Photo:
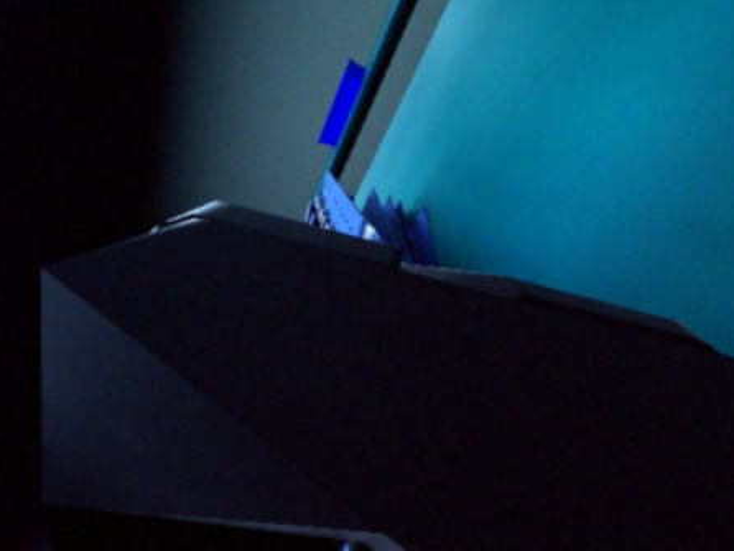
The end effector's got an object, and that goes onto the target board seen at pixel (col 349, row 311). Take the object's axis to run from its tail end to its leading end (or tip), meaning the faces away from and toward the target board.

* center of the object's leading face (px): (325,282)
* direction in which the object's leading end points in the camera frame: [0.95, 0.18, 0.24]
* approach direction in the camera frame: [0.92, 0.35, 0.19]
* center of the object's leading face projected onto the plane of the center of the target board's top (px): (354,292)
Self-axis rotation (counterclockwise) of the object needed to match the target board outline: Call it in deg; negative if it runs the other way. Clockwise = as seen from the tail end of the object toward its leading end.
-5
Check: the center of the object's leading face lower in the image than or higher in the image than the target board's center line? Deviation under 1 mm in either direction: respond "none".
higher
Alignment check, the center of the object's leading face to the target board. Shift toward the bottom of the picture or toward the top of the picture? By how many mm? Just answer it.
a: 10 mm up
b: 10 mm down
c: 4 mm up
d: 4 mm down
b
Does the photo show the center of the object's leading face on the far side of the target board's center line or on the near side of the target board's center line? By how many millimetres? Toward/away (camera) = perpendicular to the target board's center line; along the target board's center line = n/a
Can't tell exactly from this view: probably between 5 mm to the near side and 12 mm to the far side. I'd look again from closer, or from another side.
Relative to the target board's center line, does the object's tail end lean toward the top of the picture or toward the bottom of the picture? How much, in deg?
down, 10°
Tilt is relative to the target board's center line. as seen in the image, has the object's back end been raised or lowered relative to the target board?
it's been lowered.
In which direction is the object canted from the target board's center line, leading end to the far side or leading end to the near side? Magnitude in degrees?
far side, 1°
